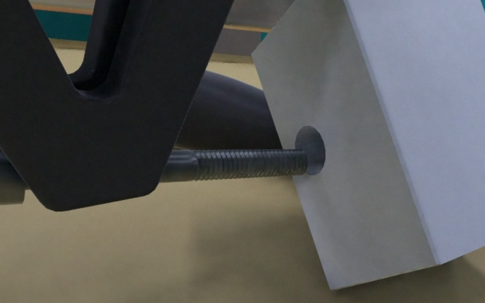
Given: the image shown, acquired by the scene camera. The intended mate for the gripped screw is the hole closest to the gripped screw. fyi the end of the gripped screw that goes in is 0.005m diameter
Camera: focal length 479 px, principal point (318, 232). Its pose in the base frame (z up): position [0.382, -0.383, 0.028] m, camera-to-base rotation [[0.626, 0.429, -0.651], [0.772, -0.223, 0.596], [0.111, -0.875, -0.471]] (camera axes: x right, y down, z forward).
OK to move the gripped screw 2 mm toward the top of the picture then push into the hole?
No. Swing the gripped screw's back end 6 deg toward the bottom of the picture and 3 deg away from the viewer, pivoting on its leading end. Then make that move, and slide it straight in.
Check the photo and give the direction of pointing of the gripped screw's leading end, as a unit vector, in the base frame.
[0.00, 0.99, -0.12]
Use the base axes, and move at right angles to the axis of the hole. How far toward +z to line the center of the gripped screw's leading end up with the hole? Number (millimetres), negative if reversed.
2
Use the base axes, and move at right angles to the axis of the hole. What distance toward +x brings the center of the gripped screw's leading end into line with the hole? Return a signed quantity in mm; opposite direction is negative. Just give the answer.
0
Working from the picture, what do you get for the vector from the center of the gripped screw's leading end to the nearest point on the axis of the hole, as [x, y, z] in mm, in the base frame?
[0.5, 0.0, 2.3]
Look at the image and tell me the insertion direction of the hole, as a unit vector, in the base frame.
[0.00, 1.00, 0.00]
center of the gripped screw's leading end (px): (301, 162)
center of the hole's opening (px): (309, 150)
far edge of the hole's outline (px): (295, 153)
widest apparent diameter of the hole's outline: 50 px
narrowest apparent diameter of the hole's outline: 30 px
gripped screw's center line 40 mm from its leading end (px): (74, 169)
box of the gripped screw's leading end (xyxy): [293, 149, 310, 175]
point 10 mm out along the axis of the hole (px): (265, 157)
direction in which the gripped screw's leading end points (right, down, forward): [0.75, -0.12, 0.65]
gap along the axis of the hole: 1 mm
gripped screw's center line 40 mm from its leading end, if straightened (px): (75, 200)
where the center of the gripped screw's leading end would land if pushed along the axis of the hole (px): (306, 161)
